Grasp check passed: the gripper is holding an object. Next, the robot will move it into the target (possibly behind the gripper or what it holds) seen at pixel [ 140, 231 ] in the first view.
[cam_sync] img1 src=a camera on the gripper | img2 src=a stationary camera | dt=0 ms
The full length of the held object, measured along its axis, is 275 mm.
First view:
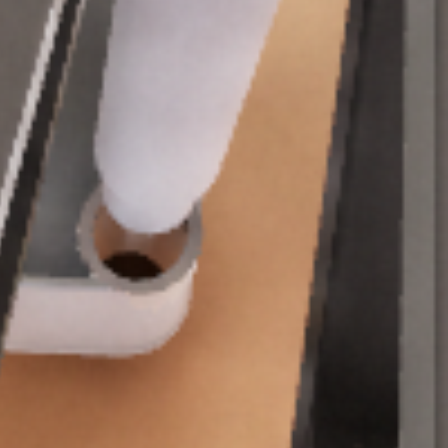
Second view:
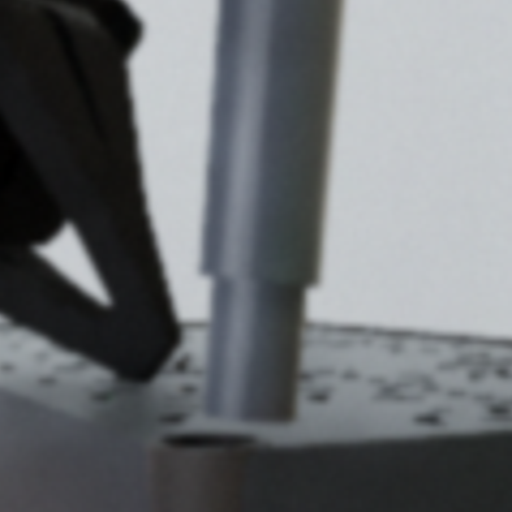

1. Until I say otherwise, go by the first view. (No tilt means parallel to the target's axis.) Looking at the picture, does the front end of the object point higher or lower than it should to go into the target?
lower
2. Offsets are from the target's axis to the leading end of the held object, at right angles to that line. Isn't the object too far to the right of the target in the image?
Yes
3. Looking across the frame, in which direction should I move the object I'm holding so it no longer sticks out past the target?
To the left.
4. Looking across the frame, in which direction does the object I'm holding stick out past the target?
To the right.
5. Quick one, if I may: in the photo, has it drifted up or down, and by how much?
Up, 5.4 mm
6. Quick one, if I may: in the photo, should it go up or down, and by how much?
Down, 5.4 mm
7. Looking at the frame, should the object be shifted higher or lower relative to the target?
Lower
